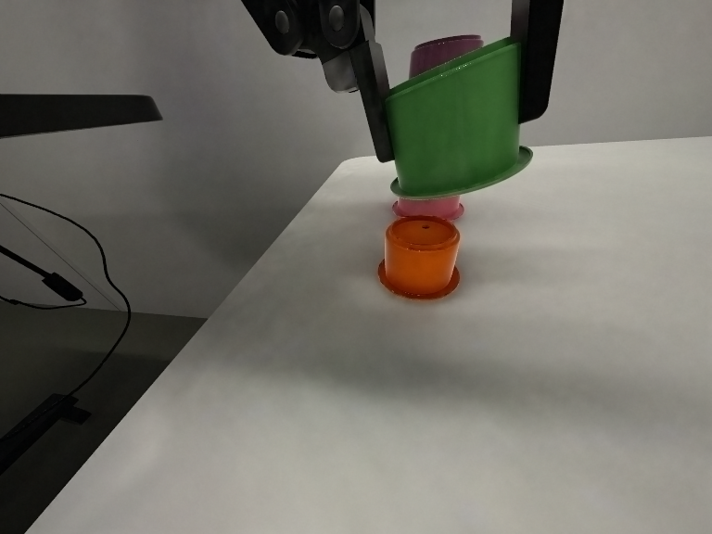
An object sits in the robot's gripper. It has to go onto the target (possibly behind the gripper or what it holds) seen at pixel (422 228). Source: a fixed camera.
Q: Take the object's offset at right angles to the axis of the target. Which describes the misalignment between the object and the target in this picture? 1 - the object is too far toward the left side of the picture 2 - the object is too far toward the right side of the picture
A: 2

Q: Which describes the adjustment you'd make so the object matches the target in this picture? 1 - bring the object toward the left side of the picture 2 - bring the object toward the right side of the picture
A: 1

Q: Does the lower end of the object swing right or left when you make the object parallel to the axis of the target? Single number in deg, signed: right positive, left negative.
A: -14.2

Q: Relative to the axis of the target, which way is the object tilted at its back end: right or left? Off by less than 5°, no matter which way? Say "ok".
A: Left

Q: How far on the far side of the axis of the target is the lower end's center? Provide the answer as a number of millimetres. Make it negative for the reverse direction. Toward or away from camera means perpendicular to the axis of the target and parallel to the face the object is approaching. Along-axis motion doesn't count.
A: -6.5

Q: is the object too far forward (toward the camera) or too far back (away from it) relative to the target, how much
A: too far forward, 6.5 mm

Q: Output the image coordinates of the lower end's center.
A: [452, 173]

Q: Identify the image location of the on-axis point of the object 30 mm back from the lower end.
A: [445, 90]

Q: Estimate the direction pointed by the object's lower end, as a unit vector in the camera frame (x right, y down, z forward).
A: [0.32, 0.78, 0.54]

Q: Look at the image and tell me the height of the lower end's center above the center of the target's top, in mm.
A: 31.2 mm

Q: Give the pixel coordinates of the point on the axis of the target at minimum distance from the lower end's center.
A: [428, 169]

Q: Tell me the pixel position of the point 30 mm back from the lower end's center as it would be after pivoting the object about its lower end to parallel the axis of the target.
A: [468, 85]

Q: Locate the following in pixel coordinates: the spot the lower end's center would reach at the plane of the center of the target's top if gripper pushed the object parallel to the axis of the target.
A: [441, 235]
